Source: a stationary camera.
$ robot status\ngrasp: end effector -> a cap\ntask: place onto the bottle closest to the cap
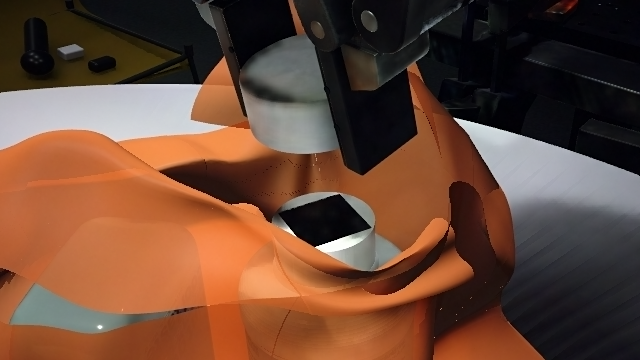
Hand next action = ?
Swing the cap's top 6 degrees to the right and 4 degrees further from the camera, pivoting on its leading end. Shift the cap 4.1 mm nearer to the camera. Then slide it straight on.
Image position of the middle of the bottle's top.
(323, 220)
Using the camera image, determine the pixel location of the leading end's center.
(319, 112)
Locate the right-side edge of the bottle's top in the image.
(375, 217)
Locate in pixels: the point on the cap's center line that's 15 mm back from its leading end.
(310, 65)
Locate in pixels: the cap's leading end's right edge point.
(389, 102)
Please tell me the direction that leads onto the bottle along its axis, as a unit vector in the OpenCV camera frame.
[0.05, 0.84, 0.54]
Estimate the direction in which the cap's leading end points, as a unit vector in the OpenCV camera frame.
[0.15, 0.79, 0.59]
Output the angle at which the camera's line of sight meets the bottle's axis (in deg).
55 degrees
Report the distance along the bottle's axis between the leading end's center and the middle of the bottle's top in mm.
33.8 mm
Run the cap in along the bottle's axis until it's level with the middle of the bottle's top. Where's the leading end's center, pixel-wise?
(324, 212)
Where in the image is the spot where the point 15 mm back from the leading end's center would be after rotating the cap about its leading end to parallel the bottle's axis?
(316, 62)
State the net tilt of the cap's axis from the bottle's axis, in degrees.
7 degrees
